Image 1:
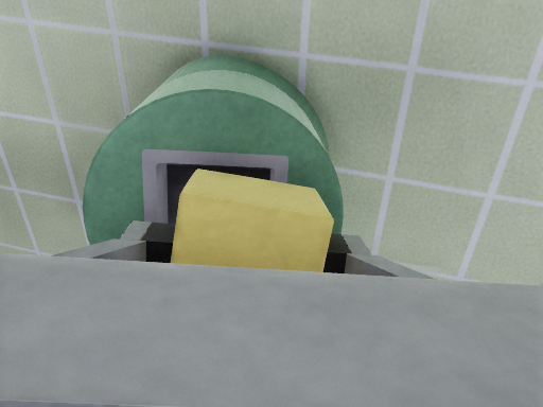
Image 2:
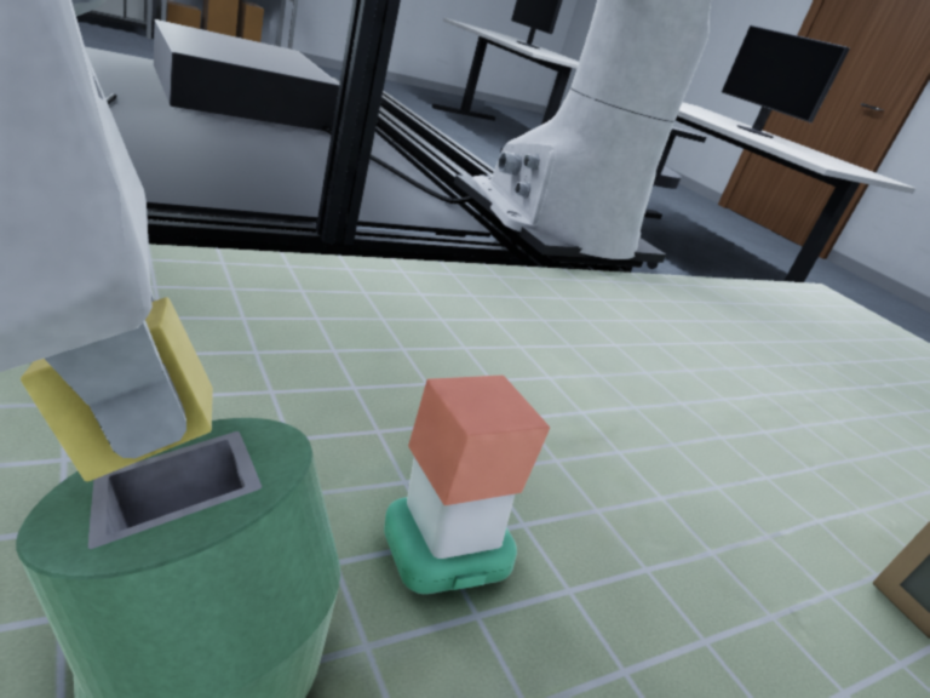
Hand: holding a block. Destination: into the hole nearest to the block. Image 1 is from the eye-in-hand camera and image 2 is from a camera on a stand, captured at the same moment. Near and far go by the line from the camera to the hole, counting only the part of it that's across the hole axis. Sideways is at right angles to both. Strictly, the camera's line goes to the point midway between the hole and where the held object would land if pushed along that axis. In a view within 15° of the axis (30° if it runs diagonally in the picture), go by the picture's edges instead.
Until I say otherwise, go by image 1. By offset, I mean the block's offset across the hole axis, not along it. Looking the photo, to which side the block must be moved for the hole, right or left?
Left
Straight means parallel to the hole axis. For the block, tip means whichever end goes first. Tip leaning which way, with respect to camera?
Away from the camera.
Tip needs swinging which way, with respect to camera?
Toward the camera.
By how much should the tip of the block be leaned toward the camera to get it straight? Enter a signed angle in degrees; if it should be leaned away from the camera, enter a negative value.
9°
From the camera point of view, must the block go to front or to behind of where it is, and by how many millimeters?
To behind, 1.5 mm
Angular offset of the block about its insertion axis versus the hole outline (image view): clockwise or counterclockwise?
clockwise
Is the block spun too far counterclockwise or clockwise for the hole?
Clockwise
